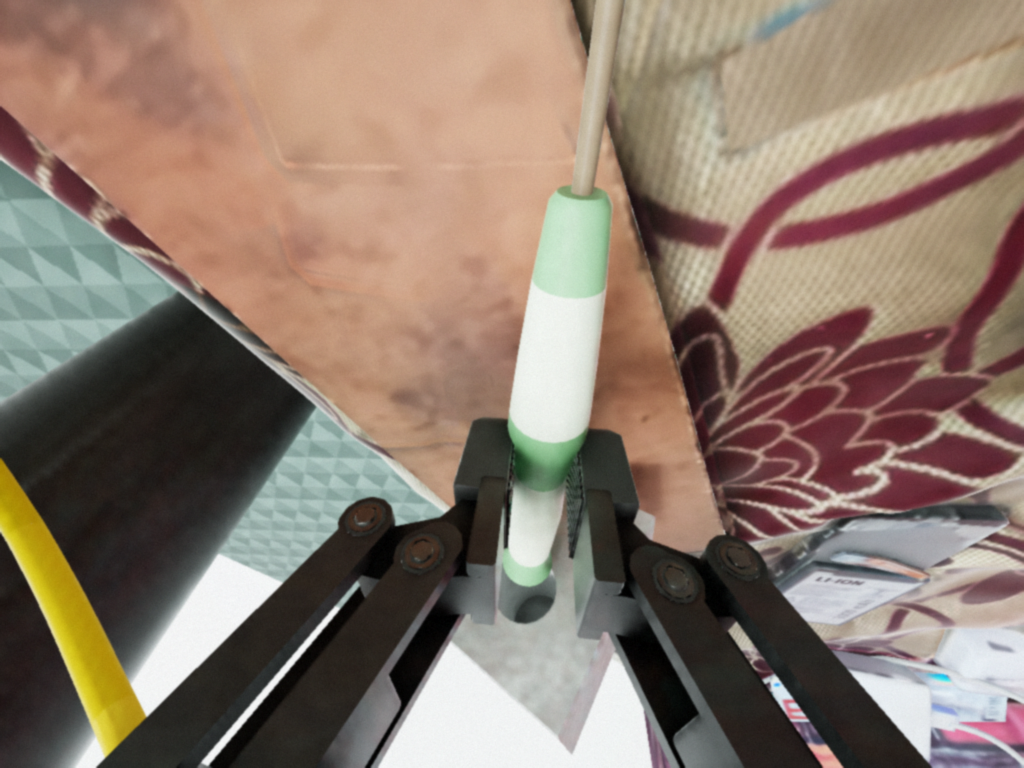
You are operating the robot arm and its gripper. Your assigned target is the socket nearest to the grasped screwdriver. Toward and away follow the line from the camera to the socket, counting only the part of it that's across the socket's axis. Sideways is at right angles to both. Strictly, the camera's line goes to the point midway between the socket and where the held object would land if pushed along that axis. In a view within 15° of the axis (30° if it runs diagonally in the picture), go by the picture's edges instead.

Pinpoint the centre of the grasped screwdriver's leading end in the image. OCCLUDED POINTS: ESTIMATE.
(526, 561)
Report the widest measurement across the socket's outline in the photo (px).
69
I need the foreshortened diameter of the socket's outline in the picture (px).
63
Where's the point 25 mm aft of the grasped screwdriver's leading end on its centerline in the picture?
(532, 523)
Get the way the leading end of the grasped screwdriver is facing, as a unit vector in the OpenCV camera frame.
[-0.03, 0.73, 0.69]
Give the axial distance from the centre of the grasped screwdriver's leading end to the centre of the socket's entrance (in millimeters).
2.9
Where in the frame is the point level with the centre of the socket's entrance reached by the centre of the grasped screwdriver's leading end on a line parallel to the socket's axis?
(528, 565)
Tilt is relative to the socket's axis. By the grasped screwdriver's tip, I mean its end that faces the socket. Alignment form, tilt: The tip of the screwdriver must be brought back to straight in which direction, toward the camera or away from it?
The tip must be brought back 7° toward the camera.
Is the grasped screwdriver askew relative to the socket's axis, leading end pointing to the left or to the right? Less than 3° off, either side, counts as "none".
Left
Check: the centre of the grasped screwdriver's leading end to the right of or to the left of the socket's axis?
Right
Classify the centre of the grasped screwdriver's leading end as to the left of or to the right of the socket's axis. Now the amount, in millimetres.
3.4 mm right
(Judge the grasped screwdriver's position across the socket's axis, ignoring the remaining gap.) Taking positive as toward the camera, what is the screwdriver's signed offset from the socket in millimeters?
-5.1 mm
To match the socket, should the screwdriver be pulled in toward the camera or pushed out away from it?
Pulled in
